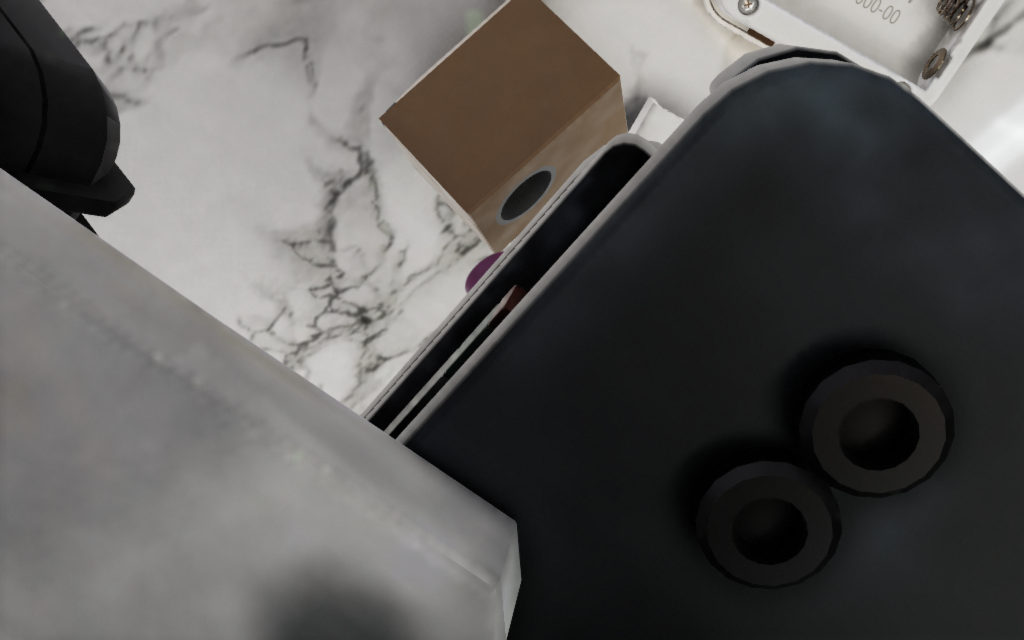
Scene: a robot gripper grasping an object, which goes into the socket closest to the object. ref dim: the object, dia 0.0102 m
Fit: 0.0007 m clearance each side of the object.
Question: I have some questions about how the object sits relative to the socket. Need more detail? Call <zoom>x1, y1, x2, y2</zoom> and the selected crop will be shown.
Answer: <zoom>300, 40, 650, 390</zoom>
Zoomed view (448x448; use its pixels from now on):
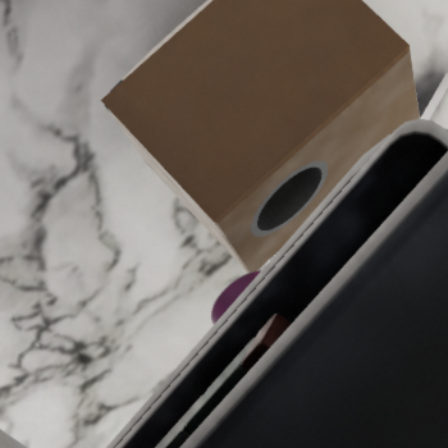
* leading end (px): [240, 296]
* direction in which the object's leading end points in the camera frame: [-0.57, -0.68, 0.46]
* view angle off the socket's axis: 69 degrees
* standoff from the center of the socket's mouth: 7.4 mm

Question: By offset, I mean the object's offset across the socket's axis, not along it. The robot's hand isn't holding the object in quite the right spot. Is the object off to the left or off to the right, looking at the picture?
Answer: It's off to the left.

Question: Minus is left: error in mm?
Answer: -13.8 mm

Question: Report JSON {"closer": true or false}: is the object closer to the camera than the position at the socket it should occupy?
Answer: {"closer": true}

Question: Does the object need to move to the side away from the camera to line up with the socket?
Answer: Yes

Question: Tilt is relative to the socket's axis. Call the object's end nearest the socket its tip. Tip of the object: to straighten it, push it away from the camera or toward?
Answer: Toward

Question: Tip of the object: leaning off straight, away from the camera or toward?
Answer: Away
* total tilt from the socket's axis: 12 degrees
